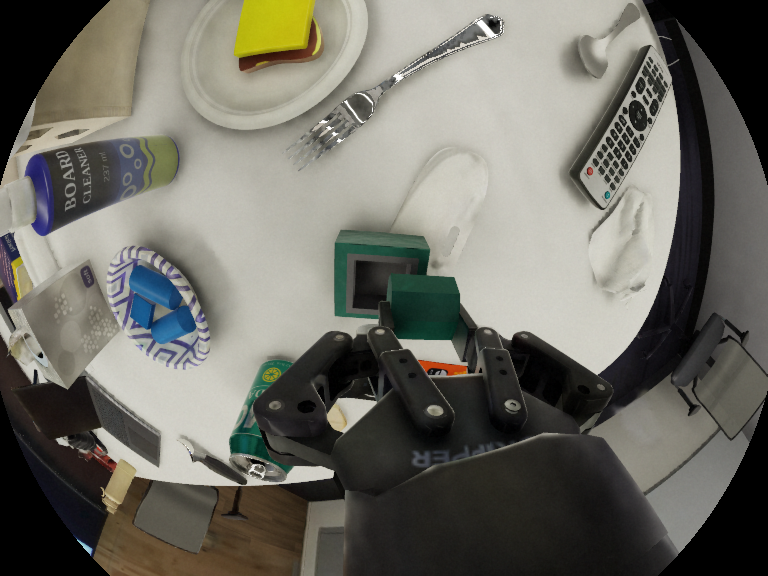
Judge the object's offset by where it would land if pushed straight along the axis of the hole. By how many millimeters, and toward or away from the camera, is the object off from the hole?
3 mm toward the camera.

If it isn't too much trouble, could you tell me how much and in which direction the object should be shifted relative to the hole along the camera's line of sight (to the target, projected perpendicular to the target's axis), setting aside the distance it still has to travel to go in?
3 mm away from the camera

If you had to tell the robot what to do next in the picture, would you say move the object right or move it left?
I'd say move it left.

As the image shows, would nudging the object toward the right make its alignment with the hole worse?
Yes

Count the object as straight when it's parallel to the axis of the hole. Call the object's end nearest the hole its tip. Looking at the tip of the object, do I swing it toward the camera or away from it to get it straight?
Away

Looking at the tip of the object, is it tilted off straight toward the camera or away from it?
Toward

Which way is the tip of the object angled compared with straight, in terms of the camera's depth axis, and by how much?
Toward the camera, 12°
